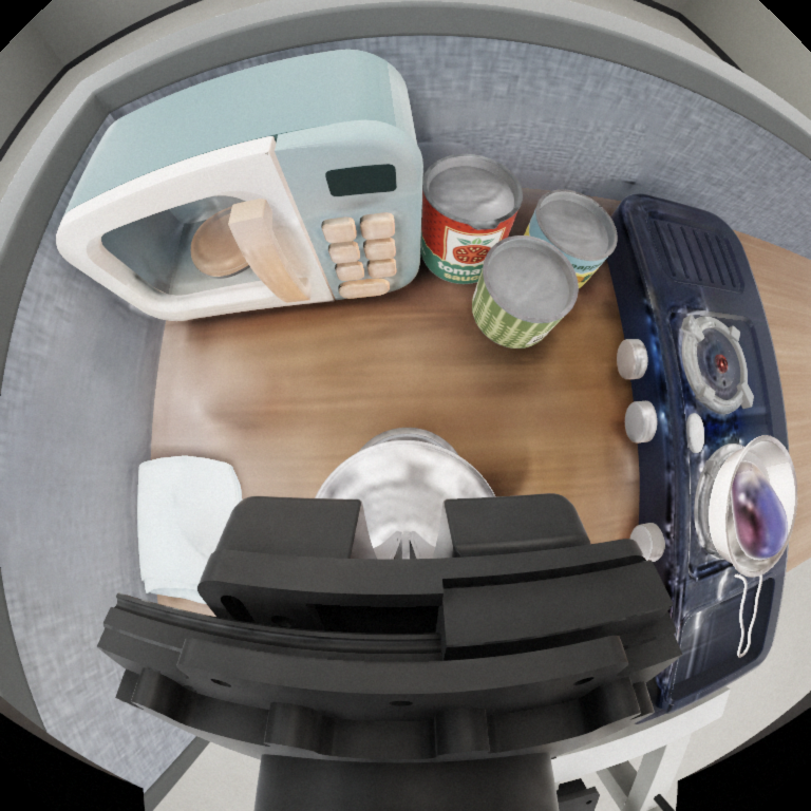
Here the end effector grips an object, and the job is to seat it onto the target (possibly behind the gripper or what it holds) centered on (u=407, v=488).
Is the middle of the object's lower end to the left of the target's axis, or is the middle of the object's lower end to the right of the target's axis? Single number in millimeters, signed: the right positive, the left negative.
0.3

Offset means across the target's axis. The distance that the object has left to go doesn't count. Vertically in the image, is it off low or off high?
Low

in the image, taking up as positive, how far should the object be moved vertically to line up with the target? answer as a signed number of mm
+23.9 mm

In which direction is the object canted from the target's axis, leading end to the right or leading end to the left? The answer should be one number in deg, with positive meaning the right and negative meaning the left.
-2

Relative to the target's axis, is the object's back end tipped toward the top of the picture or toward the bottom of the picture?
Down

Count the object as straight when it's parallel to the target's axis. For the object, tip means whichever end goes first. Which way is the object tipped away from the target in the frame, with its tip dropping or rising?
rising

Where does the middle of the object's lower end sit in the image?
(406, 539)

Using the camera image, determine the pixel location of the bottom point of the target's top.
(406, 549)

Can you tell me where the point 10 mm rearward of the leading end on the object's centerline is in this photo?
(407, 545)

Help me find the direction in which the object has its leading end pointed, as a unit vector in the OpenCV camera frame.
[-0.01, 0.07, 1.00]

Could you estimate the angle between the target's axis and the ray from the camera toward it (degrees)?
3

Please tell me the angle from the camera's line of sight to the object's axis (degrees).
17

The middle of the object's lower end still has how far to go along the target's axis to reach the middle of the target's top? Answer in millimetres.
Can't tell exactly when looking along the axis: roughly 4 to 24 mm. A side view would help.

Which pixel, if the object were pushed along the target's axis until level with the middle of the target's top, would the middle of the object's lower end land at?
(407, 533)

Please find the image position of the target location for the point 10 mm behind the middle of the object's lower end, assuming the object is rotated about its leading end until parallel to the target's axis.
(406, 543)
